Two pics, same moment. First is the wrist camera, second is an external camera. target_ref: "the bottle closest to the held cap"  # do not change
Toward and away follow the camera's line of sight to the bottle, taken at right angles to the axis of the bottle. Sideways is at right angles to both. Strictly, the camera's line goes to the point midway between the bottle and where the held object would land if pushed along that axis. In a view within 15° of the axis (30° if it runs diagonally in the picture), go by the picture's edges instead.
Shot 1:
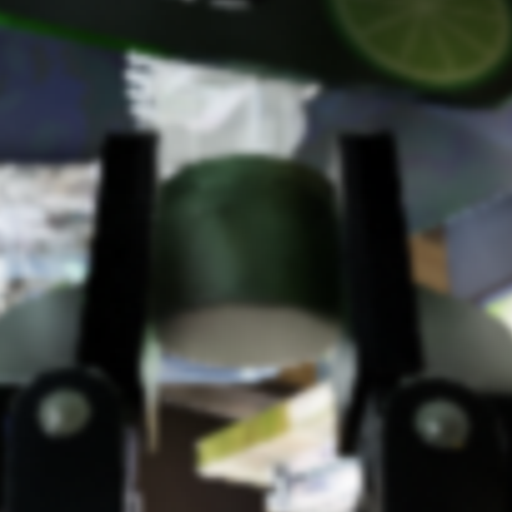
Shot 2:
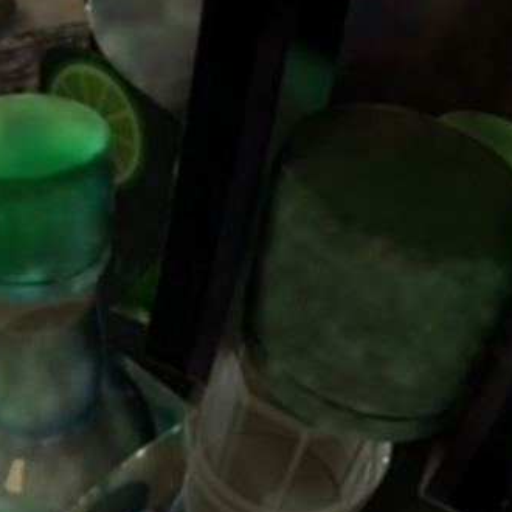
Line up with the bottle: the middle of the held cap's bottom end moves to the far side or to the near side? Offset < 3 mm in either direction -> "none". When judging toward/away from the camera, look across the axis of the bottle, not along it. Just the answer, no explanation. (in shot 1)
none

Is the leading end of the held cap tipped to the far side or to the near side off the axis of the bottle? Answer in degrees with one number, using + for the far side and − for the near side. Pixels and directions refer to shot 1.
-0.4

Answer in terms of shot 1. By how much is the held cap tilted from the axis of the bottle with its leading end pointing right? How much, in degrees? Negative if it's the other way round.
-0.1

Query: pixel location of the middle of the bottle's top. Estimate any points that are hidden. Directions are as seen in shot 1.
(219, 189)

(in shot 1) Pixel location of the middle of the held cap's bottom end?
(247, 202)

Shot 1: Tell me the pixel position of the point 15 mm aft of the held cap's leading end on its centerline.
(246, 303)

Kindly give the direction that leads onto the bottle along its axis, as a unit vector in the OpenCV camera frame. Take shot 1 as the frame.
[0.05, -0.88, 0.46]

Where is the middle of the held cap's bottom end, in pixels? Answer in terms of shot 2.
(360, 342)

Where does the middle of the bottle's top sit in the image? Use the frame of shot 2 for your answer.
(314, 358)

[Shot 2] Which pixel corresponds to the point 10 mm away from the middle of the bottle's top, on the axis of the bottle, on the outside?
(337, 284)

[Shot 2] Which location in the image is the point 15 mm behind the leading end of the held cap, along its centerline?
(402, 221)

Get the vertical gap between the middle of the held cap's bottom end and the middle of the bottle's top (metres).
0.0030

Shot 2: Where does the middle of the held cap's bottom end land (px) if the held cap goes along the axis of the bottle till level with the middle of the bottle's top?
(352, 362)

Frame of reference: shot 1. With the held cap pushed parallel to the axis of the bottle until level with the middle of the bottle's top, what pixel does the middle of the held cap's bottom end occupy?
(247, 183)
